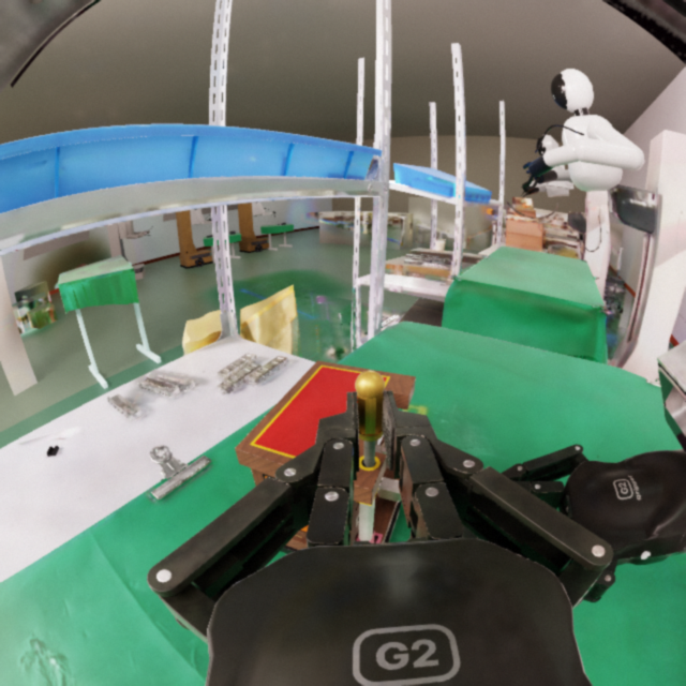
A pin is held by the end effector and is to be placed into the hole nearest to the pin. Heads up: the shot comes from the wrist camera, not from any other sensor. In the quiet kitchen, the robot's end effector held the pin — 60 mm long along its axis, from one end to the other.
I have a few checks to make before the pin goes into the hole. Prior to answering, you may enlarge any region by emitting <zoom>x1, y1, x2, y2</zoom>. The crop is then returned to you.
<zoom>320, 410, 430, 520</zoom>
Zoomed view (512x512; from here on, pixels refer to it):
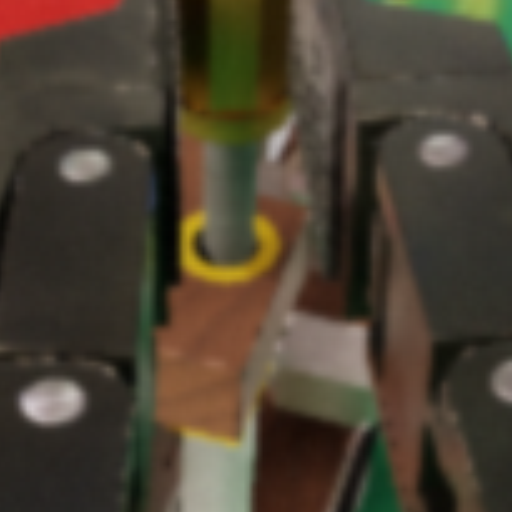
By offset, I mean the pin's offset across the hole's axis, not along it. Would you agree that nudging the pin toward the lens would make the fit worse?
Yes
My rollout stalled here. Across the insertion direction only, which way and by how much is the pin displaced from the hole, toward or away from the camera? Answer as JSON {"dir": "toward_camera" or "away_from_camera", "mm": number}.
{"dir": "toward_camera", "mm": 4}
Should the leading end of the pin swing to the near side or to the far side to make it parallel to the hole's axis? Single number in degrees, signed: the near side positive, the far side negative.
-1
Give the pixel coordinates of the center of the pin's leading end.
[228, 257]
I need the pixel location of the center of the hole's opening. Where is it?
[225, 243]
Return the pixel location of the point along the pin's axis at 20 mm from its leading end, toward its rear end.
[230, 132]
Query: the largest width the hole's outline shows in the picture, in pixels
59 px
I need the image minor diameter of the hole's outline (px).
41 px
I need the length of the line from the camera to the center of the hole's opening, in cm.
19.5 cm
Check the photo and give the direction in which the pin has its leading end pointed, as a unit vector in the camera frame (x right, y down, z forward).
[0.04, 0.91, 0.41]
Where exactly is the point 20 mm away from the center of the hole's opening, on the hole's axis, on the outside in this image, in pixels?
[230, 121]
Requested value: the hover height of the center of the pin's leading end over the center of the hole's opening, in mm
2 mm
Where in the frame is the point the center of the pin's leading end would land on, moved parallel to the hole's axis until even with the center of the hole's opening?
[228, 268]
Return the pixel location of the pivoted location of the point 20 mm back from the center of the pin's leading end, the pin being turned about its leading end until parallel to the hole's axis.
[234, 133]
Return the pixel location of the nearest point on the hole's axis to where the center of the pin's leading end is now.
[226, 233]
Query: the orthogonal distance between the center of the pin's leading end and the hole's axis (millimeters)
4 mm
